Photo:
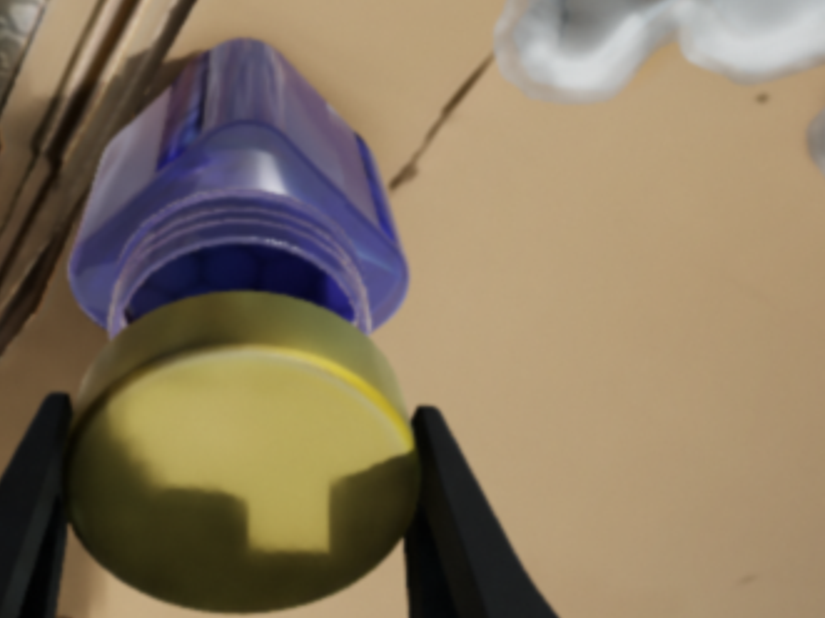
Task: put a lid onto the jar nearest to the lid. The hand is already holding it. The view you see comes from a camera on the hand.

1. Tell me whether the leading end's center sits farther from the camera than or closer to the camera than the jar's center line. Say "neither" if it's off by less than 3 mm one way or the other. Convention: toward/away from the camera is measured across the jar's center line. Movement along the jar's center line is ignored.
neither
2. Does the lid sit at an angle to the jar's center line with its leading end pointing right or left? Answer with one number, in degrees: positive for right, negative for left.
-0.1
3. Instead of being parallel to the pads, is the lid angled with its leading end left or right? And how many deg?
0.2° right
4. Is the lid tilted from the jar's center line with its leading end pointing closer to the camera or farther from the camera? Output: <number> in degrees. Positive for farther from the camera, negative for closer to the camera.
3.0
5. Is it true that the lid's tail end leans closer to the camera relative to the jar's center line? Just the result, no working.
Yes
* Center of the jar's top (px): (239, 346)
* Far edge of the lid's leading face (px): (240, 547)
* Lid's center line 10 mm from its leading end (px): (241, 471)
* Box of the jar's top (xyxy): [109, 236, 367, 441]
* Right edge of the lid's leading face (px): (405, 429)
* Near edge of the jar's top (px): (239, 235)
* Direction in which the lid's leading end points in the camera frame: [-0.02, -0.48, 0.88]
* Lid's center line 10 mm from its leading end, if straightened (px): (240, 473)
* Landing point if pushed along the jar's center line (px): (241, 338)
